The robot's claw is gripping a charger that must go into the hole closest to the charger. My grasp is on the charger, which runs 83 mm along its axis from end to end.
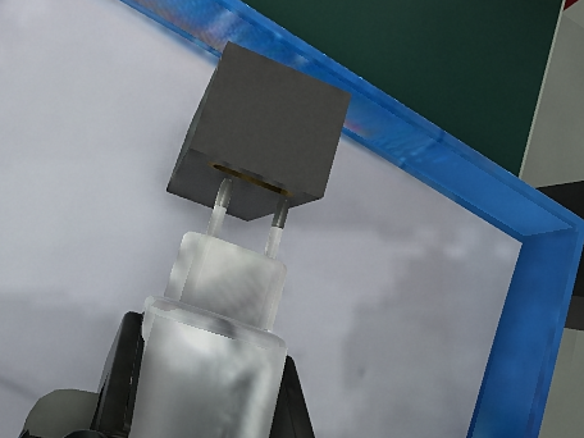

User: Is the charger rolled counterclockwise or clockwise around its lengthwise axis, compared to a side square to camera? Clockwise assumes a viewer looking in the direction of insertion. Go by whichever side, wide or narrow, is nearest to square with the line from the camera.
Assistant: Clockwise
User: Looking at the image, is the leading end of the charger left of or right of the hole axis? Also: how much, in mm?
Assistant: 2.6 mm right
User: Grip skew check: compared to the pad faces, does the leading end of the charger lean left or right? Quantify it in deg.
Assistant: 0°
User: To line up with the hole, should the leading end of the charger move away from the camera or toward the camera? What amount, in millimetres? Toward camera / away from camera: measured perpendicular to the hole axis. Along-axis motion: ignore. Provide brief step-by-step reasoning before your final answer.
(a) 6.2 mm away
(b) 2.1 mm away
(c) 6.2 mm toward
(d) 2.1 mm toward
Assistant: Leading end at [257, 189], hole at [251, 179]
Gap along the axis ≈ 0.5 mm
Pushed straight in, it lands at [257, 187]
Its miss has a component of 5.5 px away from the camera
Scale that way ≈ 0.89 px/mm
Offset = 5.5 / 0.89 = 6.2 mm
Answer: c
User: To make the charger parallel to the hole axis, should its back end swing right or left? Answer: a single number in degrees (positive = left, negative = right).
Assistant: 1
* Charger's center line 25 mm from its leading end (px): [233, 268]
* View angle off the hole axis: 74°
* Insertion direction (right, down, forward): [0.31, -0.92, 0.21]
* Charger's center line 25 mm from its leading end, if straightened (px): [232, 268]
